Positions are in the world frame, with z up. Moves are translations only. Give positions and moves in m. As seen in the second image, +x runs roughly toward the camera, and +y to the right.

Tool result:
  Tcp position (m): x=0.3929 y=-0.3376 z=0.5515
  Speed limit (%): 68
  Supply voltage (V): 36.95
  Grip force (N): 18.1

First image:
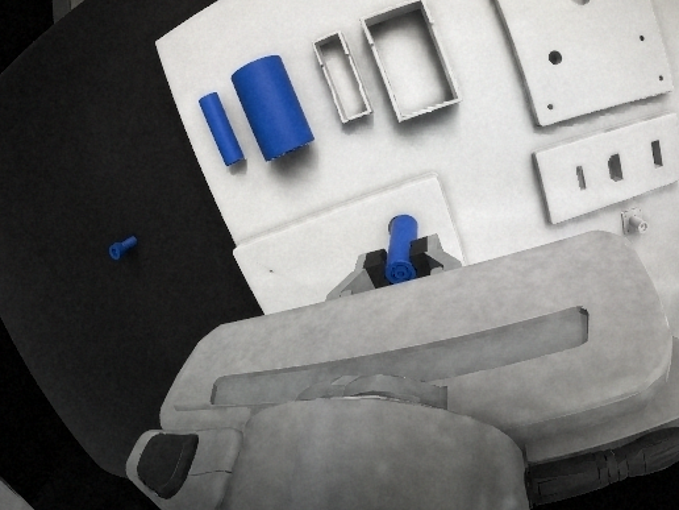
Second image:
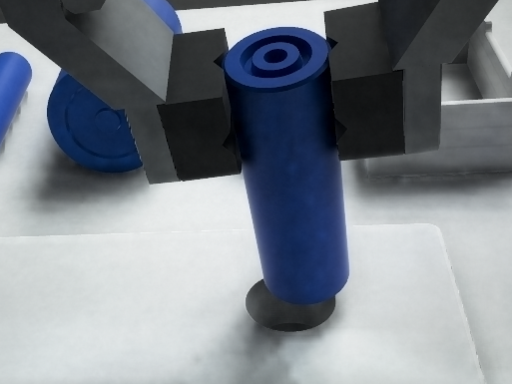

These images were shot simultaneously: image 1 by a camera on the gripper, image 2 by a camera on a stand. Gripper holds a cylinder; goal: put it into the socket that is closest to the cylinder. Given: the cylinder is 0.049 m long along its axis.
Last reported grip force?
18.1 N

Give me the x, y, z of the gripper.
x=0.3929 y=-0.3376 z=0.5515
